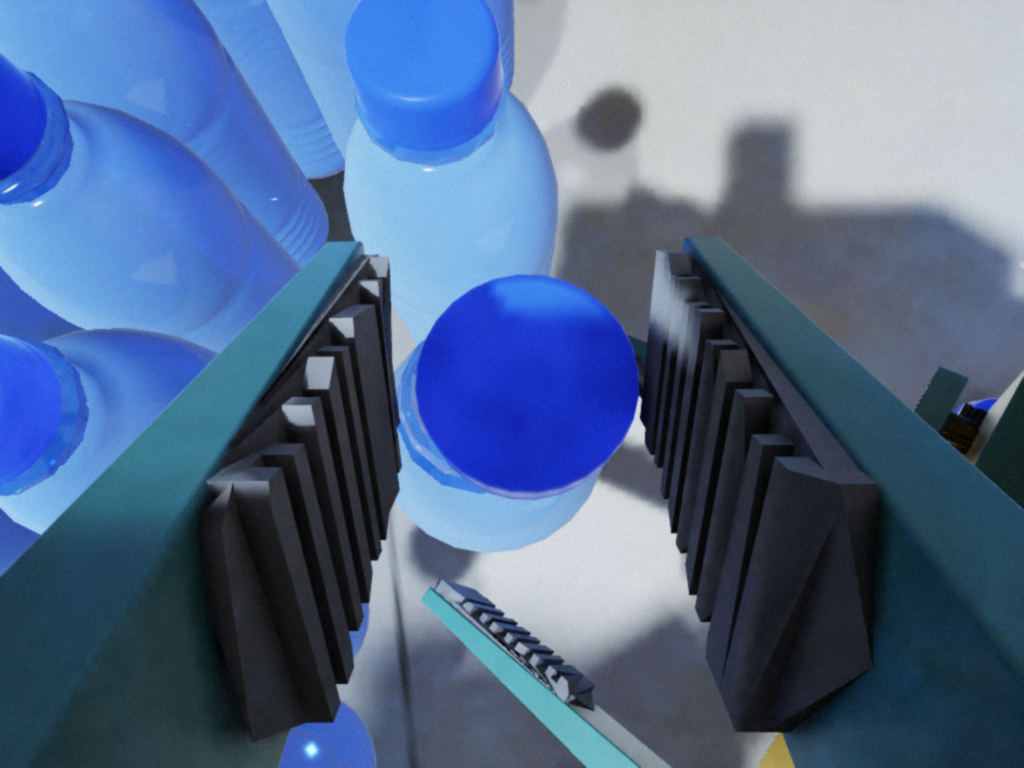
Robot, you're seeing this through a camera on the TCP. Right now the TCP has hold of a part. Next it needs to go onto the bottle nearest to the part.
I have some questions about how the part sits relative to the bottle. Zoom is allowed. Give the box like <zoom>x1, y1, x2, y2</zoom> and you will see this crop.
<zoom>390, 170, 800, 580</zoom>
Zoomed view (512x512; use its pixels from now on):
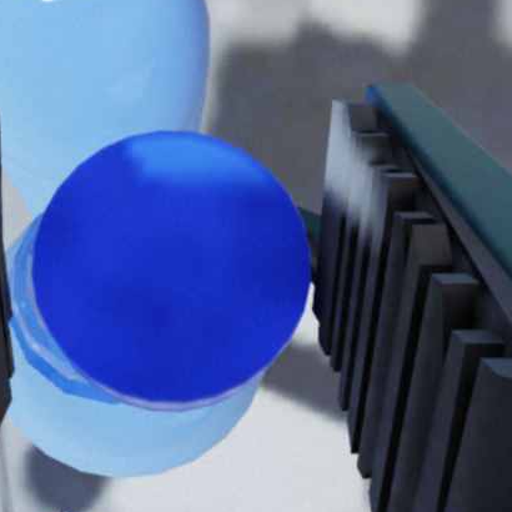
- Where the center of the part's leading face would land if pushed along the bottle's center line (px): (169, 297)
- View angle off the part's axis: 11°
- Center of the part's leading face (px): (170, 284)
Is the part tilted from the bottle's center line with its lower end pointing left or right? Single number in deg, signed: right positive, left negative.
0
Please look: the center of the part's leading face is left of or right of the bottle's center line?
Right
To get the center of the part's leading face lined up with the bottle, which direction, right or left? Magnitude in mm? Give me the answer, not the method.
Left, 7.9 mm
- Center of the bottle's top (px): (107, 275)
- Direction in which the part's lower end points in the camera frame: [0.01, 0.21, 0.98]
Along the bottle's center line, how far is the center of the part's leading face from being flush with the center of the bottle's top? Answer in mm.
Hard to tell from nearly end-on: about 2 to 13 mm. A side view would help.
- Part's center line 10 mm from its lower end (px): (170, 266)
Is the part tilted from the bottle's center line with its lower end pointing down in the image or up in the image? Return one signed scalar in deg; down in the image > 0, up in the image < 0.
1
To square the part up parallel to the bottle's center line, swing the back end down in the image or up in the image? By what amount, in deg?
Down, 1°
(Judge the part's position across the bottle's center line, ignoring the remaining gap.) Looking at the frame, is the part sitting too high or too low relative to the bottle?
Too low
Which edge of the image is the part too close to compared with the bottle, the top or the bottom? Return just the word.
bottom
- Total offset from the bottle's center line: 8.4 mm
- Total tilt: 1°
